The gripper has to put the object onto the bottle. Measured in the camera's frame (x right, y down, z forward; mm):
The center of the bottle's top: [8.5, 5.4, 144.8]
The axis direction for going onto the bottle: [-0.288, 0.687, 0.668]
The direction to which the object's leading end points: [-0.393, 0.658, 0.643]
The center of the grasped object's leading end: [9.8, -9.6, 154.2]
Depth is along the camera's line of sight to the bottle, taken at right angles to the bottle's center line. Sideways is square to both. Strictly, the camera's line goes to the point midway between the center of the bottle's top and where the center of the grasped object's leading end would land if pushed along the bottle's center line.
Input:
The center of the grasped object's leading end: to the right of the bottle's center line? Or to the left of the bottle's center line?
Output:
left
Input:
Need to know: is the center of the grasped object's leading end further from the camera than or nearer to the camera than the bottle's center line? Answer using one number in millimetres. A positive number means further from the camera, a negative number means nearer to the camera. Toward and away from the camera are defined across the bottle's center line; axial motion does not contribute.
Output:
+16.3
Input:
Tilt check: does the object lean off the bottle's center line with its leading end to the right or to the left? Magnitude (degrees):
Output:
6.1° left
